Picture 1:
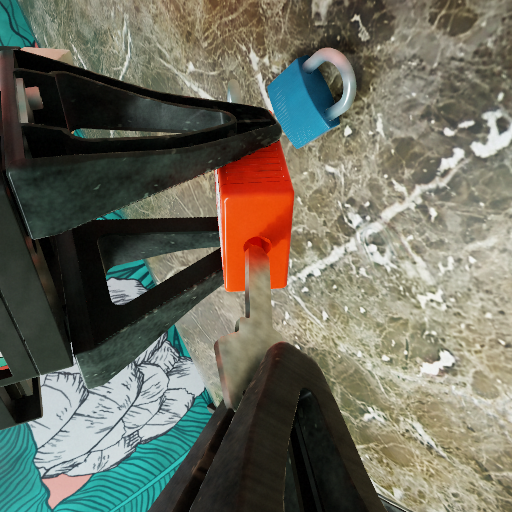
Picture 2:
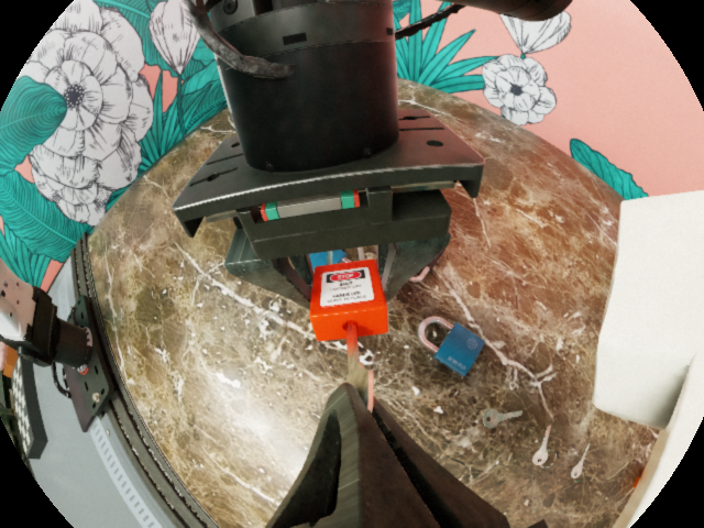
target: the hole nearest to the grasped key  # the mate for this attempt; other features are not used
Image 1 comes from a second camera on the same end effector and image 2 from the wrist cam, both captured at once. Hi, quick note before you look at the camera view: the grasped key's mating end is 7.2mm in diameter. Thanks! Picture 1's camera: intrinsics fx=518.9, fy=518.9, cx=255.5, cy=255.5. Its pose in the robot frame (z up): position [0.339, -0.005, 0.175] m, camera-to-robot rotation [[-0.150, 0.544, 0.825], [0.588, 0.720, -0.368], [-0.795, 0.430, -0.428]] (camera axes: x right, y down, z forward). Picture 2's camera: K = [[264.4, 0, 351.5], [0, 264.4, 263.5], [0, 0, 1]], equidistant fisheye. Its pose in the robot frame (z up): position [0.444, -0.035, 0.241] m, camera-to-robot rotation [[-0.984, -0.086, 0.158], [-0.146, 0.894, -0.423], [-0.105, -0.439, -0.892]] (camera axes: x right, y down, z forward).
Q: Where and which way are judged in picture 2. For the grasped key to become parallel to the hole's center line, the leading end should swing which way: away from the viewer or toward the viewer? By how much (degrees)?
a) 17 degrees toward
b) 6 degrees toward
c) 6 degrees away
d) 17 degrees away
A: b
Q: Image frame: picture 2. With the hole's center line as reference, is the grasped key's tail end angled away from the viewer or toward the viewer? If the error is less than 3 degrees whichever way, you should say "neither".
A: toward
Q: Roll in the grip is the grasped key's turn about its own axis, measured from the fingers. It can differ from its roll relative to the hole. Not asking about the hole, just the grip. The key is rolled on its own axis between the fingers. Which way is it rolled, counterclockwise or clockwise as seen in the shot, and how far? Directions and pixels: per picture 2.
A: Counterclockwise, 8°
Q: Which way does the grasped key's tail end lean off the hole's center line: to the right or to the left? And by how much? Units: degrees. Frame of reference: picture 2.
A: right, 1 degree
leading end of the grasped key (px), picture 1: (257, 248)
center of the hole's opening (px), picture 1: (257, 246)
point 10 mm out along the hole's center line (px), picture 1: (261, 271)
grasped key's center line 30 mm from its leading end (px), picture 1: (258, 328)
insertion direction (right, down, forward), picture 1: [-0.11, -0.69, 0.72]
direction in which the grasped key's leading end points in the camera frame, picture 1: [-0.01, -0.68, 0.73]
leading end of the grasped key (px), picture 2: (350, 326)
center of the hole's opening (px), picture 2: (350, 325)
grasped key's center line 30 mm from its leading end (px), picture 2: (354, 371)
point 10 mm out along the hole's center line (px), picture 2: (351, 340)
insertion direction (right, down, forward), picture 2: [-0.06, -0.54, 0.84]
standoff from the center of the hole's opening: 0.7 mm
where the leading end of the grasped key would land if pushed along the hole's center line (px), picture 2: (350, 325)
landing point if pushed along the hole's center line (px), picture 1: (256, 246)
